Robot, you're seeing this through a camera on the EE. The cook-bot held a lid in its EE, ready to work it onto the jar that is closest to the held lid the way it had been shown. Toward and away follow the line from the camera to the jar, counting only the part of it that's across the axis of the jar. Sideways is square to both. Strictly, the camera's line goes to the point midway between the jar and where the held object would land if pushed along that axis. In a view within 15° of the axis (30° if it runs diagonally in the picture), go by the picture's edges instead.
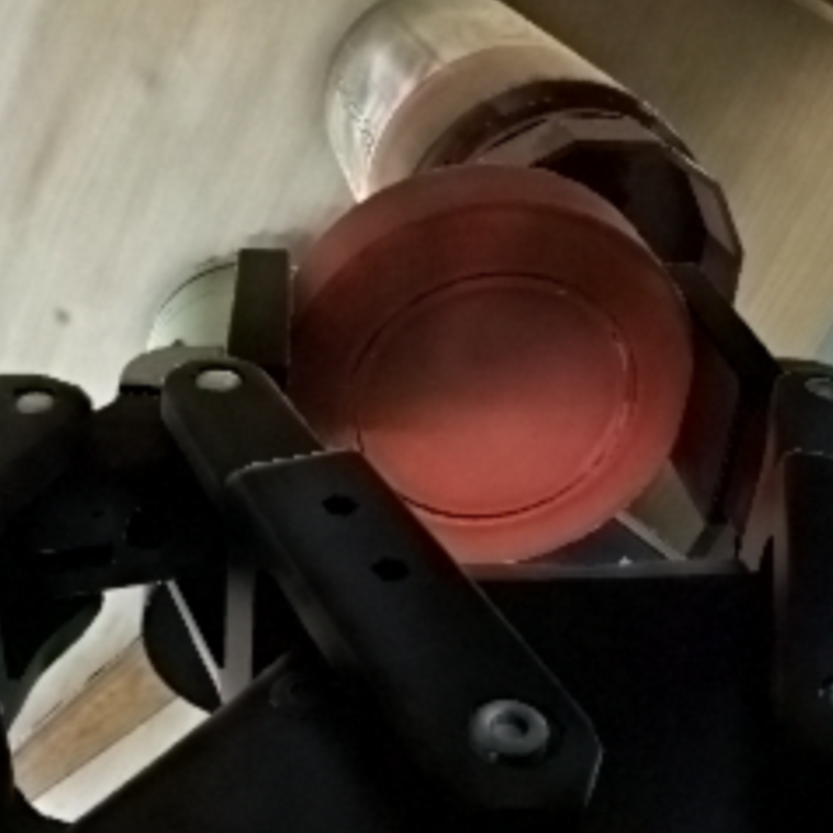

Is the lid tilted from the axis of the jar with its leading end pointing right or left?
Right

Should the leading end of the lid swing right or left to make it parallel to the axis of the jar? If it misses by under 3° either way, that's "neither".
Left

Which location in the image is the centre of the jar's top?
(597, 294)

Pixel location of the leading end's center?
(474, 348)

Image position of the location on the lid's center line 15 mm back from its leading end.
(492, 407)

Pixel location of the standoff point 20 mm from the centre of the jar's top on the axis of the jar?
(645, 358)

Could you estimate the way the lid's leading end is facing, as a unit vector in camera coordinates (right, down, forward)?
[0.00, -0.40, 0.91]

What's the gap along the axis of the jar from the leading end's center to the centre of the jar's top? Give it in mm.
9.1 mm

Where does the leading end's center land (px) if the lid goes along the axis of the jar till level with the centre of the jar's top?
(459, 319)
